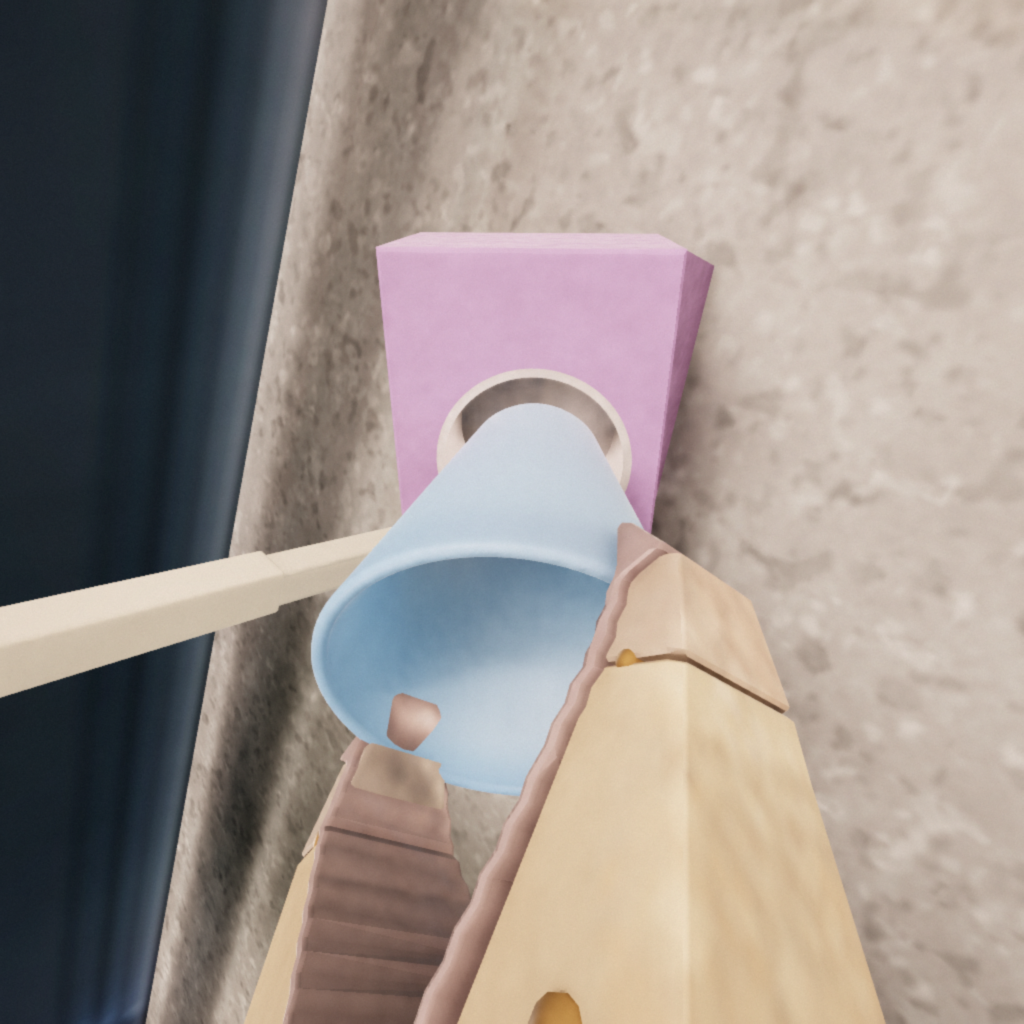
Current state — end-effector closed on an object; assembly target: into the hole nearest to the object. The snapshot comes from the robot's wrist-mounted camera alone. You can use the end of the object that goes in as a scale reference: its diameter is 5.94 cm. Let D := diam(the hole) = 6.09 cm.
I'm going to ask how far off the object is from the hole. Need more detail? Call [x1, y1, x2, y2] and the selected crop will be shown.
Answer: [290, 310, 790, 810]
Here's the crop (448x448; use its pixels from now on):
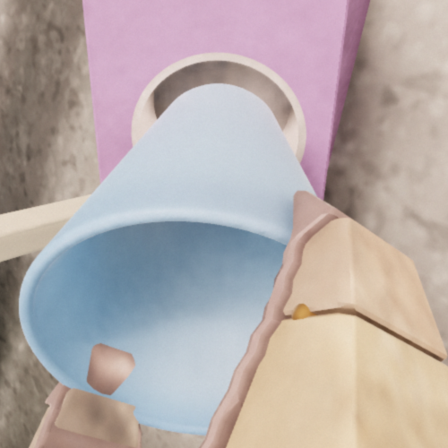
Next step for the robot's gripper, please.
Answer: Tilt the object's back end 9 degrees to the near side, pivoting on its leading end. Shift the object 0.6 mm left and 5.1 mm to the far side. Then push it straight in.
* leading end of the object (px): (220, 132)
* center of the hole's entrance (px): (217, 139)
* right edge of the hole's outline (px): (297, 147)
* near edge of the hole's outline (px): (226, 60)
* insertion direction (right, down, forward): [0.08, -0.48, 0.88]
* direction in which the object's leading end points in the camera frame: [0.10, -0.61, 0.78]
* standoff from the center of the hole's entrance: 5.1 mm
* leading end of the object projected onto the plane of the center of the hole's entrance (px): (220, 127)
